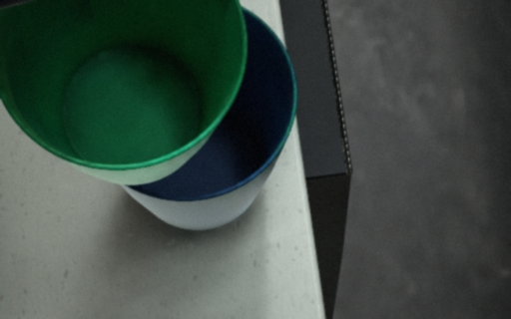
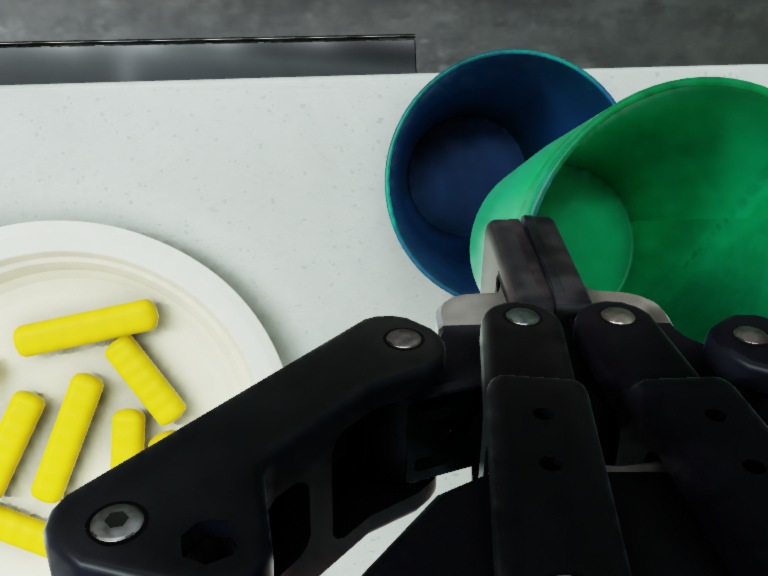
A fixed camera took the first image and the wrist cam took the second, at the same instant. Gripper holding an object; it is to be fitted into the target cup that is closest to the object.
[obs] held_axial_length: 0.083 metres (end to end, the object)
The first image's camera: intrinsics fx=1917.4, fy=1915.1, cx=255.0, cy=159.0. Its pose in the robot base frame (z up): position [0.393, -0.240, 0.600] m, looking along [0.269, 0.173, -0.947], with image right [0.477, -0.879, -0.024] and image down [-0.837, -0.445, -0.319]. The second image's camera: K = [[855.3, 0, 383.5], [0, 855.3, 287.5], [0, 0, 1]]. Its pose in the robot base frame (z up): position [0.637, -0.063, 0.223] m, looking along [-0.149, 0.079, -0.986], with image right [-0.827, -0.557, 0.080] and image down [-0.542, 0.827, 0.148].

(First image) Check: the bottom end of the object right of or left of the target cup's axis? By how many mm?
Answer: 19.9 mm left
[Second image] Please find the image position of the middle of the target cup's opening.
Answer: [513, 181]
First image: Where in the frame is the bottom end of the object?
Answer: [132, 113]
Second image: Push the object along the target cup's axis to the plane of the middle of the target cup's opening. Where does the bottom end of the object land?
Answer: [542, 243]
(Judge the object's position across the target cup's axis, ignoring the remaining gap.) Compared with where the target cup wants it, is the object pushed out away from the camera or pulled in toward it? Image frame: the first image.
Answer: Pulled in
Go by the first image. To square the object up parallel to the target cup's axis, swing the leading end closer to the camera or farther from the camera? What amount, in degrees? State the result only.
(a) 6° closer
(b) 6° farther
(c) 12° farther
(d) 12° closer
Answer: a
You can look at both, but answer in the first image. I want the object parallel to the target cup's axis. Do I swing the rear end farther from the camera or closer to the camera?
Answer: Farther
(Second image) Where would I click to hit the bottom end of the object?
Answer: [553, 247]
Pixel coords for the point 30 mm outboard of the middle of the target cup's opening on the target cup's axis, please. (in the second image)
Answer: [539, 184]
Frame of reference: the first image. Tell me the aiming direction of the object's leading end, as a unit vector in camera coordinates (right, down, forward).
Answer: [-0.01, 0.23, 0.97]
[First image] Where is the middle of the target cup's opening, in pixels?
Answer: [186, 94]
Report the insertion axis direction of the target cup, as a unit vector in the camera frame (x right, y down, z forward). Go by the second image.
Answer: [-0.08, -0.15, 0.99]
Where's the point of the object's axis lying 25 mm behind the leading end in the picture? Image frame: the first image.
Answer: [128, 94]
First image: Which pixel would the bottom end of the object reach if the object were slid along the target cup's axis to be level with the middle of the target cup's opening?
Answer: [134, 125]
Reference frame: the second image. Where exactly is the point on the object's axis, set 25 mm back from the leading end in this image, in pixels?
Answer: [587, 254]
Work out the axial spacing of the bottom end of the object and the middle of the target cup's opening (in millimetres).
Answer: 12.1
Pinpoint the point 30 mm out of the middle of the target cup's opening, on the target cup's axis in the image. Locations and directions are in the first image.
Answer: [181, 63]
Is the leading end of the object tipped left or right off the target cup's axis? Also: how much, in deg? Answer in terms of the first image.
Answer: 1° left
